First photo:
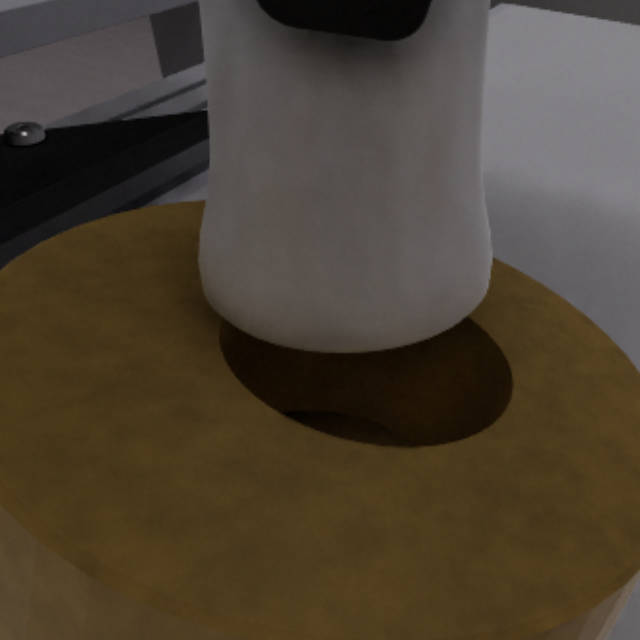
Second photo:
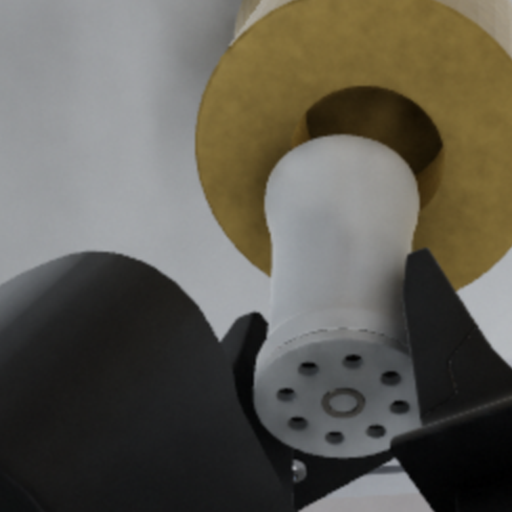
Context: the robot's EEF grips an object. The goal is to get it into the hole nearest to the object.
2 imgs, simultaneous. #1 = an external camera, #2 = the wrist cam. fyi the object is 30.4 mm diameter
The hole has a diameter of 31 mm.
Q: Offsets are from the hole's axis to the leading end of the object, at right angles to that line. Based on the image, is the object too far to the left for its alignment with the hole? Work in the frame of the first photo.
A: Yes
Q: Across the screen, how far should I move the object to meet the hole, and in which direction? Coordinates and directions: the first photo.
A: 4.4 mm to the right
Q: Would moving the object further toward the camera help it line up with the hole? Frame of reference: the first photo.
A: Yes
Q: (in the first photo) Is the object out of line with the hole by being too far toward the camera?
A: No
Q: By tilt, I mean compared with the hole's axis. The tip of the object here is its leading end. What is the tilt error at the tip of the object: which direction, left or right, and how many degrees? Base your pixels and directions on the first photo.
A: Right, 14°
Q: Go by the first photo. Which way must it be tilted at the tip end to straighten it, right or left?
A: left
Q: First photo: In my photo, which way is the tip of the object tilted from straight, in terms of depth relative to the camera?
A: Away from the camera
